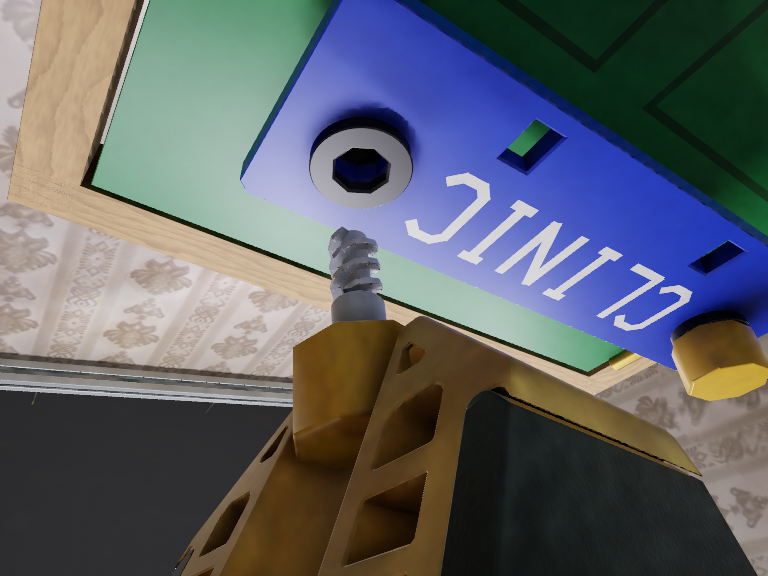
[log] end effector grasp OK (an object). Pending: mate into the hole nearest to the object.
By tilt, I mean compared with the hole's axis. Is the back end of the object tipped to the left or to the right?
right

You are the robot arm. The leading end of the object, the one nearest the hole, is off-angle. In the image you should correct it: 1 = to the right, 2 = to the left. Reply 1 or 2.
1

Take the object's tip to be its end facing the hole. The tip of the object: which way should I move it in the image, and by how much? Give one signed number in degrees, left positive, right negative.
-3°

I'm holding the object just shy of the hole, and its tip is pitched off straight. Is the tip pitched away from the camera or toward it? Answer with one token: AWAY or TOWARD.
TOWARD

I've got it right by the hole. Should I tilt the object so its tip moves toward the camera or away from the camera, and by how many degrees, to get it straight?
Tip away from the camera, 2°

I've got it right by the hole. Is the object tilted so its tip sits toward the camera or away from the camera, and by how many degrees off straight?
Tip toward the camera, 2°

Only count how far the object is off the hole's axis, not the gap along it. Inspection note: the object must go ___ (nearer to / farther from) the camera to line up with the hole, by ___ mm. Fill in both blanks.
Nearer to, 1.9 mm

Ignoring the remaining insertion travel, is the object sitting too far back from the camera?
Yes.

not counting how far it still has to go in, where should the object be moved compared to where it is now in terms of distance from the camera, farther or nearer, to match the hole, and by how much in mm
nearer, 1.9 mm

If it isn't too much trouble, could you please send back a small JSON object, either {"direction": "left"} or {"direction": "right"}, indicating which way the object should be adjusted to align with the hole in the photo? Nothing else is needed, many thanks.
{"direction": "right"}

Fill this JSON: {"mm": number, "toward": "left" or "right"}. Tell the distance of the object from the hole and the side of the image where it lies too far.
{"mm": 2.1, "toward": "left"}

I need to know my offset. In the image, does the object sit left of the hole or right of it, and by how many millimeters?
Left of it, 2.1 mm
